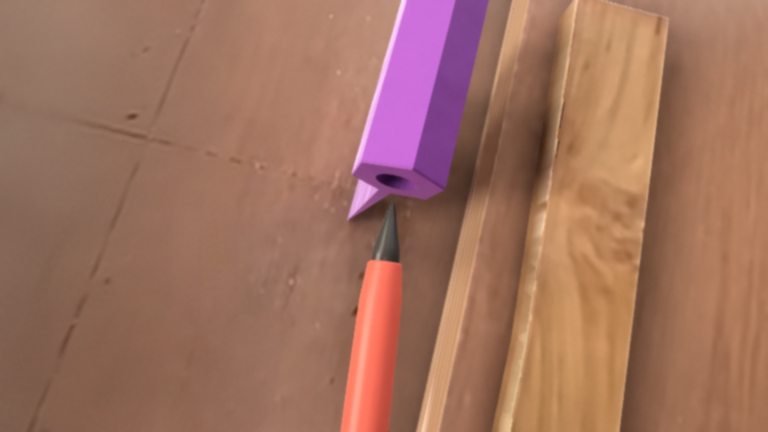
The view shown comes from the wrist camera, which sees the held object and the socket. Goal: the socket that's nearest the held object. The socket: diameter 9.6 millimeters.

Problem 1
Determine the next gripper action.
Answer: Swing the held object's back end 7 deg to the left, pivoting on its leading end. Shift the held object 2 mm further from the camera. Then push it straight in.
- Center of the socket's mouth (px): (396, 182)
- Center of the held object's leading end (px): (392, 200)
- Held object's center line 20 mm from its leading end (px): (381, 293)
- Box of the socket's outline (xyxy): [375, 174, 416, 190]
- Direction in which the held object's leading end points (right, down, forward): [0.12, -0.97, 0.22]
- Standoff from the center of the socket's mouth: 5 mm
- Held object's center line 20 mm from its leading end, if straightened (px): (369, 291)
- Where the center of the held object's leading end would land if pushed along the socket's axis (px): (398, 179)
